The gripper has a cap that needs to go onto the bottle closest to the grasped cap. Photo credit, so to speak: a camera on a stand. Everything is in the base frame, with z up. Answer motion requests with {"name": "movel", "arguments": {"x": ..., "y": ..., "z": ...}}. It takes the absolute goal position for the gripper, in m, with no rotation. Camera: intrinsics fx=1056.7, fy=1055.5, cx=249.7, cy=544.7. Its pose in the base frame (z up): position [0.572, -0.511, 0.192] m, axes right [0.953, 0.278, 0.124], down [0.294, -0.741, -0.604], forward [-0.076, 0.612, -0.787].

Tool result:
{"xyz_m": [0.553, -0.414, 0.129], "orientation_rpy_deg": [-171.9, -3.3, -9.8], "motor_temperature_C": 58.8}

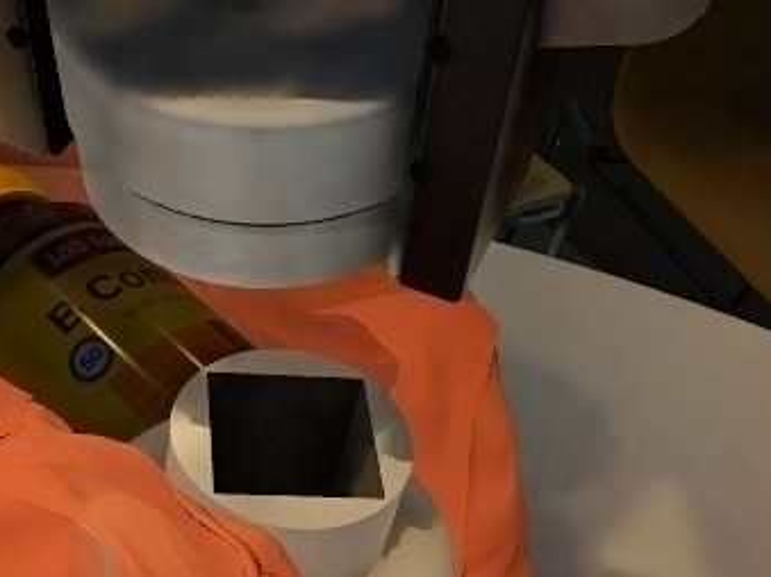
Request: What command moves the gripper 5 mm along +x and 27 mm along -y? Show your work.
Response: Now at [0.553, -0.414, 0.129]
Move by [0.005, -0.027, 0.000]
x: 0.553 + 0.005 = 0.558
y: -0.414 - 0.027 = -0.441
z: 0.129 + 0.000 = 0.129
Answer: {"name": "movel", "arguments": {"x": 0.558, "y": -0.441, "z": 0.129}}
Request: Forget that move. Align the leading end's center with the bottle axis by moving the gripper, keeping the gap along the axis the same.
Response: {"name": "movel", "arguments": {"x": 0.563, "y": -0.418, "z": 0.129}}
